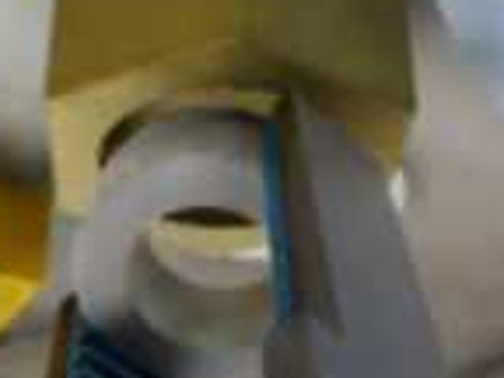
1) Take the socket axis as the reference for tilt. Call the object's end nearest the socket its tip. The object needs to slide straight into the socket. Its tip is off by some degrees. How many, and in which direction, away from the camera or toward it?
31 degrees, away from the camera.
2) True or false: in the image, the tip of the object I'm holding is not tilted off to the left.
True
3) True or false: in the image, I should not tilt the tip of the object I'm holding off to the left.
False
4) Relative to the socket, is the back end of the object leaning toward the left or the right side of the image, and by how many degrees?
Toward the left side, 5 degrees
